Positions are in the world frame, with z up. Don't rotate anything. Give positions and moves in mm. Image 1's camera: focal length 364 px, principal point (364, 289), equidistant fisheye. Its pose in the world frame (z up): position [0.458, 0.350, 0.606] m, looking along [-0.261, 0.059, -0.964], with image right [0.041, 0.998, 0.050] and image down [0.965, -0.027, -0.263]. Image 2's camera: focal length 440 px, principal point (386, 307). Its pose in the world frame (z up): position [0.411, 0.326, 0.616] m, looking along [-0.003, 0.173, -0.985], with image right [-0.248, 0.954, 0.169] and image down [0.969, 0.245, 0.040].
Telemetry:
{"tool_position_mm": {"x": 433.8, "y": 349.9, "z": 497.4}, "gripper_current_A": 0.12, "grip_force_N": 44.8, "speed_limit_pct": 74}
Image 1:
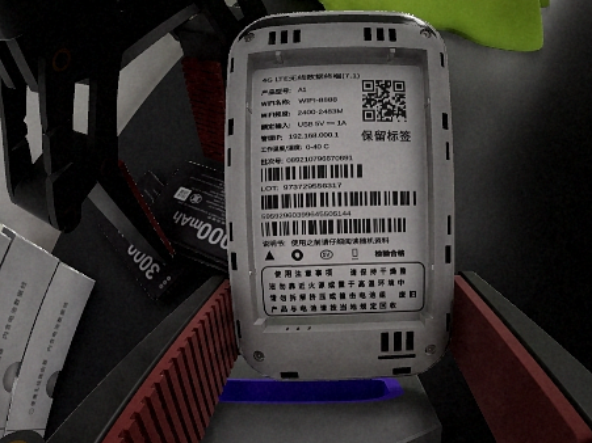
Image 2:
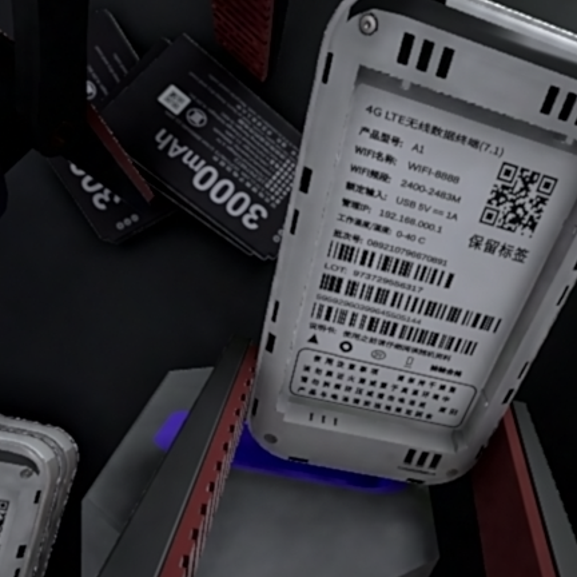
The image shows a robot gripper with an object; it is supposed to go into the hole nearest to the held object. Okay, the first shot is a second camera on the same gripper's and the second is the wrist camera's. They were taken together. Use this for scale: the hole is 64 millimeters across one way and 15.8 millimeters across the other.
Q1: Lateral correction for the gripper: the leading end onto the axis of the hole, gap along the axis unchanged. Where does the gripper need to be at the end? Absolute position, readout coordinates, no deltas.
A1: {"x": 430.8, "y": 331.7, "z": 491.1}
